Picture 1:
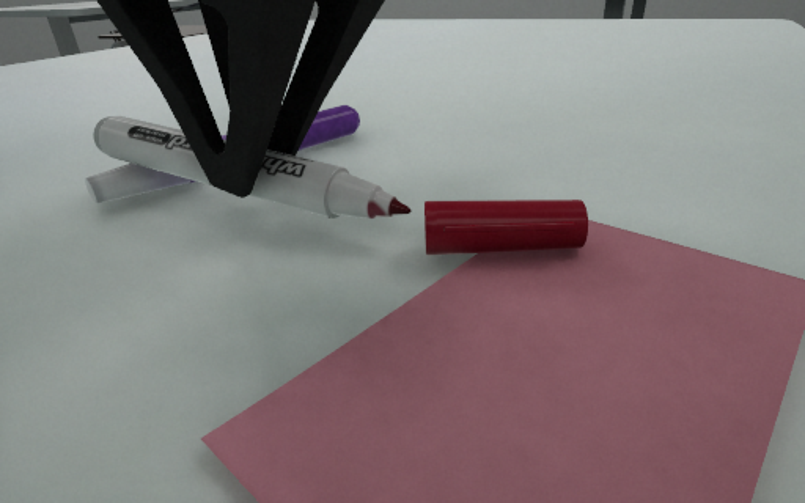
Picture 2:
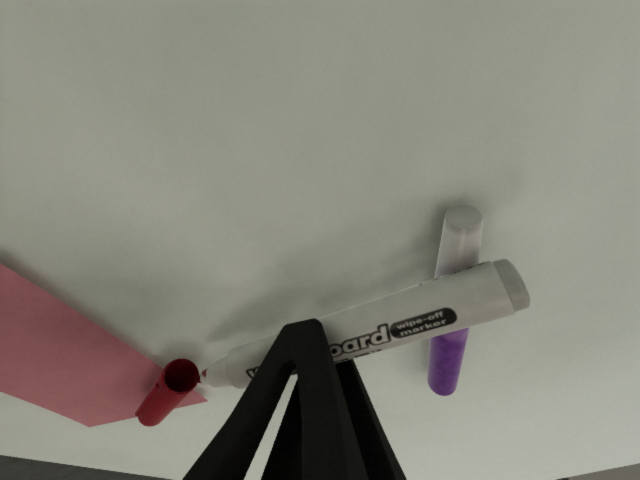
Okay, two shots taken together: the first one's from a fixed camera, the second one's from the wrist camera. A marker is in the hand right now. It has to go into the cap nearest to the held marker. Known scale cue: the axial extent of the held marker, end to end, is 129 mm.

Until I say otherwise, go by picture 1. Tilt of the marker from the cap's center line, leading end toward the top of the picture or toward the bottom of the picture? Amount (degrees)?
Down, 15°

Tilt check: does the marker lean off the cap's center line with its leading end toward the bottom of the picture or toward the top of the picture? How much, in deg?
Down, 15°

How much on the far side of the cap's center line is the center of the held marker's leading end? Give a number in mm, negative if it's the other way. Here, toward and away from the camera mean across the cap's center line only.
3.2

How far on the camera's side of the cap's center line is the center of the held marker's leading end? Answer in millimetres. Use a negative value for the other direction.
-3.2

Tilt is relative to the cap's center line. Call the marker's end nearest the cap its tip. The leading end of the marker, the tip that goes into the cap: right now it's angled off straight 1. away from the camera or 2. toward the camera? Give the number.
2

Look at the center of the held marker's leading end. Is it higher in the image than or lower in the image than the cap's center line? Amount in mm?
Higher, 5.0 mm

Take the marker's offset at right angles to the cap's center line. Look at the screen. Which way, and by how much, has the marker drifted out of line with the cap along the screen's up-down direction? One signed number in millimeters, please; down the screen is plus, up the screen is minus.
-5.0 mm
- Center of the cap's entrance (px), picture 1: (425, 228)
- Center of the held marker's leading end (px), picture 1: (411, 211)
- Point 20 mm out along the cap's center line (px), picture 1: (356, 230)
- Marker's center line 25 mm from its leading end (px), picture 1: (339, 193)
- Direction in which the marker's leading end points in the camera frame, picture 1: [0.90, 0.26, -0.35]
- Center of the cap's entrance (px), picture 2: (181, 375)
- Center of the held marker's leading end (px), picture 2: (194, 380)
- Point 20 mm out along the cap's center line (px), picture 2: (198, 354)
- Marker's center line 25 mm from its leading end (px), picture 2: (239, 367)
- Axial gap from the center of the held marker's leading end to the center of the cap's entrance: 3.9 mm
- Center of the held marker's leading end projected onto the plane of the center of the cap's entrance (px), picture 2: (191, 384)
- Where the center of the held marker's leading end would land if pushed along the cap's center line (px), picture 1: (425, 211)
